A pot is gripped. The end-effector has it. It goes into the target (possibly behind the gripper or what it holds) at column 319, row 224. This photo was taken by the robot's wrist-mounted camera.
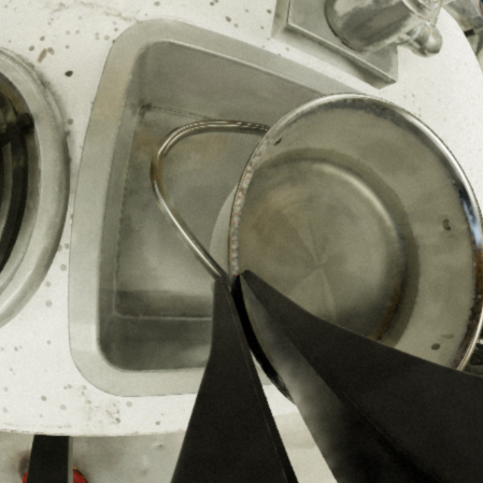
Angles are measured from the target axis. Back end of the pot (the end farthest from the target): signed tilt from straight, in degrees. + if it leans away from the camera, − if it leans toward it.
-8°
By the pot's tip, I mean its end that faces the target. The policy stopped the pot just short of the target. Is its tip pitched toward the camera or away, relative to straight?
Its tip is pitched away from the camera.
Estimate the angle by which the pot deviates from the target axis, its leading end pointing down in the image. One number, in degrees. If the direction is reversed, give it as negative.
11
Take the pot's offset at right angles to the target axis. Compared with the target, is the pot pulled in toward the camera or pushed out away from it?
Pulled in
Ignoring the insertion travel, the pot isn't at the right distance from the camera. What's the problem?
It's too close to the camera.
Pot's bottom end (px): (319, 267)
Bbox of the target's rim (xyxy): [99, 35, 434, 370]
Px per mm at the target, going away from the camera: 1.4
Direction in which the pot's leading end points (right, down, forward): [-0.41, 0.15, 0.90]
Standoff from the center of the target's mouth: 13.1 mm
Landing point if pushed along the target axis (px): (304, 264)
